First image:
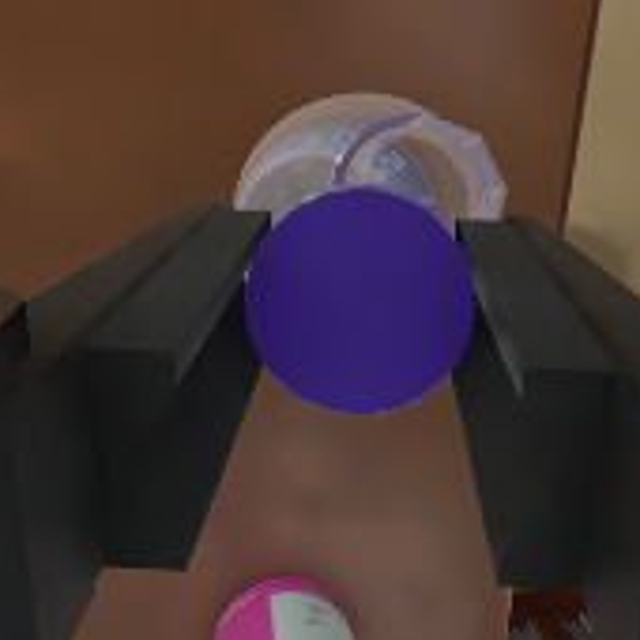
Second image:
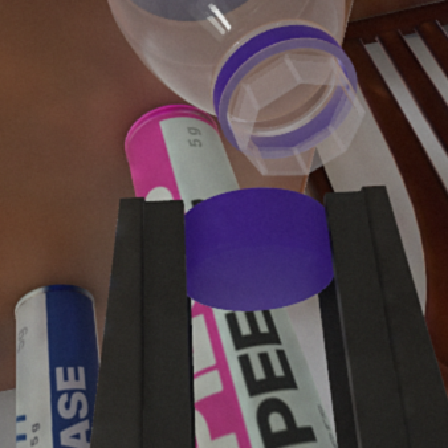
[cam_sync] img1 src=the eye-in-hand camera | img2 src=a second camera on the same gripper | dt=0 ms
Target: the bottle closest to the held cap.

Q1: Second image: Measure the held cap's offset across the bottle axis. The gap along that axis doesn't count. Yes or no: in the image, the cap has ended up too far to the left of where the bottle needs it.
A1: Yes
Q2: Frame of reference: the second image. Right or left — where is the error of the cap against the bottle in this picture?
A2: Left
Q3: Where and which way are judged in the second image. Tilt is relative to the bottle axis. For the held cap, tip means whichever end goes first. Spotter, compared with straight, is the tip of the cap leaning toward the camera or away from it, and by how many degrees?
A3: Toward the camera, 4°
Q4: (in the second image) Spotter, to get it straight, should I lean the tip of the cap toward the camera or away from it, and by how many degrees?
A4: Away from the camera, 4°
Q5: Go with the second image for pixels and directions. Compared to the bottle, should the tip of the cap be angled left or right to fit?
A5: Left.
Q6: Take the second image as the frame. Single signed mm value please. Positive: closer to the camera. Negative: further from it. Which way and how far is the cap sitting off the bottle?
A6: -10.9
